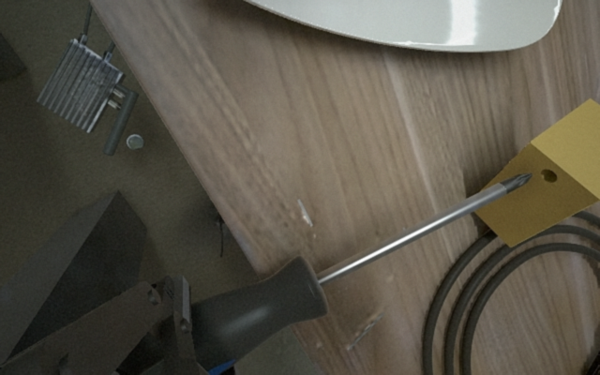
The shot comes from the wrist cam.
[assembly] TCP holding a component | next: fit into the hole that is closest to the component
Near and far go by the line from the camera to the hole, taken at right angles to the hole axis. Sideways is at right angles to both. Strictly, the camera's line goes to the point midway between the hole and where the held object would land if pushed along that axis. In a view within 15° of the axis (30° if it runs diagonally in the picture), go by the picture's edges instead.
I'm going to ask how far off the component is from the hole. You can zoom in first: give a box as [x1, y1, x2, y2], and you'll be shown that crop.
[470, 130, 570, 230]
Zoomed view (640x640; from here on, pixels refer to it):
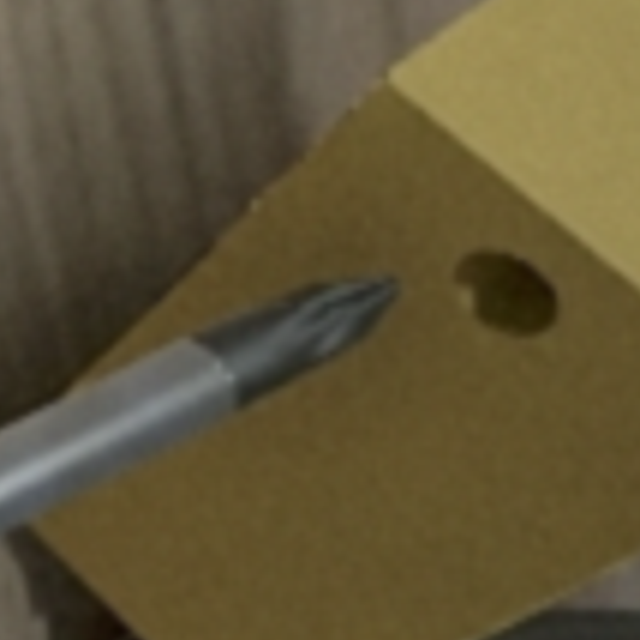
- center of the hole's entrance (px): (504, 293)
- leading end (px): (395, 281)
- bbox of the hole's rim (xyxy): [452, 249, 559, 337]
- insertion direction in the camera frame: [0.83, -0.52, 0.21]
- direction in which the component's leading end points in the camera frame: [0.89, -0.45, 0.00]
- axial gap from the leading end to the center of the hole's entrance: 5.1 mm
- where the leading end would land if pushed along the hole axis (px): (443, 244)
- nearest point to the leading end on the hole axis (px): (455, 331)

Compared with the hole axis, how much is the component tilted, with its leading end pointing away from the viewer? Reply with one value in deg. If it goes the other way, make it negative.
-8.9

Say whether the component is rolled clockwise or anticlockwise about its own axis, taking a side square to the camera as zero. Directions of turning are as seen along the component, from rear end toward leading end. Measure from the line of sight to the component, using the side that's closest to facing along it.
clockwise

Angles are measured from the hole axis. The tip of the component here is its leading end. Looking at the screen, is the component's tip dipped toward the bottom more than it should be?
Yes

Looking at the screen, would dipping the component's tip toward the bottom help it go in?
No
